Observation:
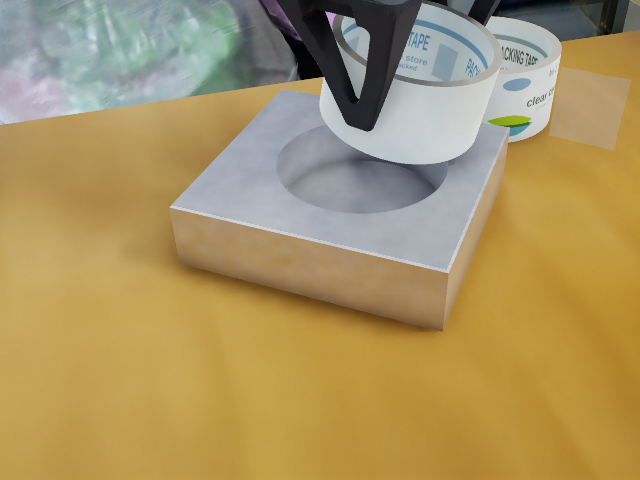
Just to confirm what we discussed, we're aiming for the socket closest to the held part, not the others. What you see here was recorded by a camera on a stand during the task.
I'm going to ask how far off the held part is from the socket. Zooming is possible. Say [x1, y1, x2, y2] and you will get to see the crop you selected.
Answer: [270, 0, 630, 360]
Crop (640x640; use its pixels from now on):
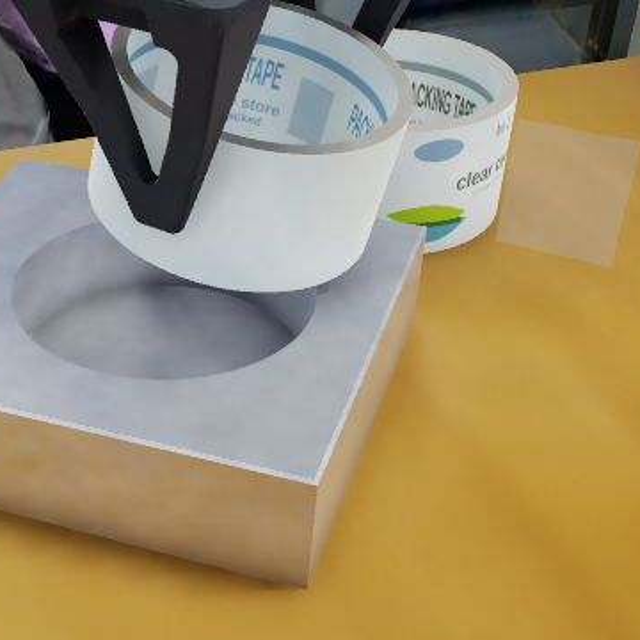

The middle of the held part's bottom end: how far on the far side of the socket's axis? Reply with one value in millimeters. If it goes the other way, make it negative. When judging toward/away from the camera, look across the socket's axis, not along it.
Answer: +26.2

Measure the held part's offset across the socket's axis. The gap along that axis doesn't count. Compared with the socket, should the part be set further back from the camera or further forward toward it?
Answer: Further forward

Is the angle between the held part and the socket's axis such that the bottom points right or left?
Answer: left

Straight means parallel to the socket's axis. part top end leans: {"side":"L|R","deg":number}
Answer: {"side":"R","deg":10}

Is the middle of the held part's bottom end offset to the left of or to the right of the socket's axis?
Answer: right

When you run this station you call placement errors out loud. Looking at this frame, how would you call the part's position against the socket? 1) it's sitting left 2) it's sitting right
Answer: 2

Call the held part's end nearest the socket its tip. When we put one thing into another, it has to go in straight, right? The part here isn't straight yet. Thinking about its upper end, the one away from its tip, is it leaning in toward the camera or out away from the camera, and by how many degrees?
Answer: In toward the camera, 5 degrees.

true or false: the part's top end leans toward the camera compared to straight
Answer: true

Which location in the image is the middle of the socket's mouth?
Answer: (162, 289)

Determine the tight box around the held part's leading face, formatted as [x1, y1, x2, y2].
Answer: [88, 123, 367, 292]

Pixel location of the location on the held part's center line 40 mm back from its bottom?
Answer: (258, 83)

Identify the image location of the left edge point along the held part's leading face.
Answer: (88, 179)

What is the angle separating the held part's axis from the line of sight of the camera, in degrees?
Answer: 57°

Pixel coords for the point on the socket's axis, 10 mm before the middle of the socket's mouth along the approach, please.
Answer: (162, 259)

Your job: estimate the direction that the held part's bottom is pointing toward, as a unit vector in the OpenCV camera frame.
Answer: [-0.14, 0.71, 0.69]

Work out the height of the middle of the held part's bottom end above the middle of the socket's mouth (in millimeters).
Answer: 14.6 mm

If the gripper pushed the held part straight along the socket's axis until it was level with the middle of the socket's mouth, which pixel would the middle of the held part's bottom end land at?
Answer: (226, 244)

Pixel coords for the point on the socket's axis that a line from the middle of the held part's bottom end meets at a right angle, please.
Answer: (162, 246)
